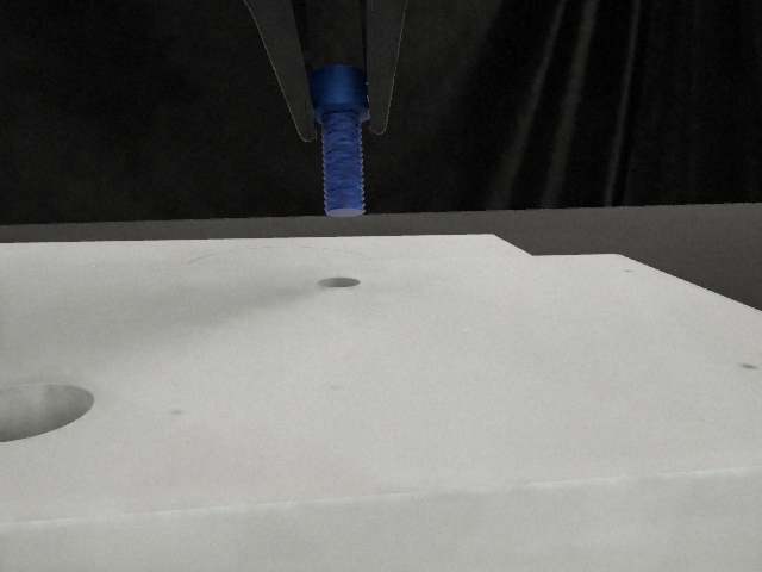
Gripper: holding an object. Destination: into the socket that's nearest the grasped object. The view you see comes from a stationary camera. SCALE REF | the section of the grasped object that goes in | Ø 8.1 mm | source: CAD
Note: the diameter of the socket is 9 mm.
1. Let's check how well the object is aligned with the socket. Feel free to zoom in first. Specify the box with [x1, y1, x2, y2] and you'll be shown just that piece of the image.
[190, 50, 550, 410]
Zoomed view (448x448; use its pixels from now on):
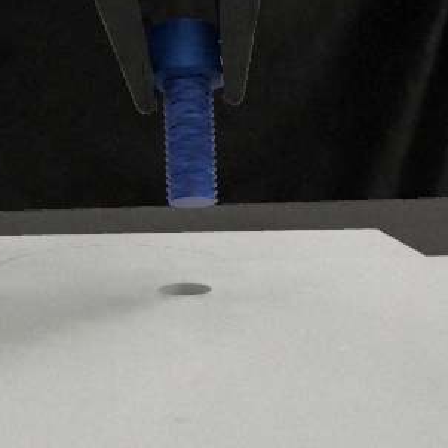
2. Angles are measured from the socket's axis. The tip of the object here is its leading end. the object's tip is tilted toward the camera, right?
yes
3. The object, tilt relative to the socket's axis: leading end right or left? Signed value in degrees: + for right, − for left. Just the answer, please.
1.8
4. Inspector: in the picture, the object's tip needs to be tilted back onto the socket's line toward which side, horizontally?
Left
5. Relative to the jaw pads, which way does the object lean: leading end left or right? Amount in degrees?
Left, 2.4°
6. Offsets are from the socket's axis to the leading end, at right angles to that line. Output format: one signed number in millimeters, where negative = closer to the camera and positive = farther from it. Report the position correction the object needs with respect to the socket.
4.6
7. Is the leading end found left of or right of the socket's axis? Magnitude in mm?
Right, 1.3 mm
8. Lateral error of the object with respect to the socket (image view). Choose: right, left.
Right
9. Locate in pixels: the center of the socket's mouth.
(184, 288)
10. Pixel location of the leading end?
(192, 202)
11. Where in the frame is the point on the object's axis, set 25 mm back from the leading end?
(186, 53)
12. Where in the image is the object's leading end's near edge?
(192, 196)
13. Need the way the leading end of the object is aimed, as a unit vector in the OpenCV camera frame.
[0.05, 0.99, -0.12]
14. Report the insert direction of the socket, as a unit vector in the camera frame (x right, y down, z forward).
[-0.01, 0.97, 0.24]
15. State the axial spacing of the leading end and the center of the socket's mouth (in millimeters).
15.2 mm
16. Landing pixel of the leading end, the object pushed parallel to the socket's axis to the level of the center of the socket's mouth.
(192, 295)
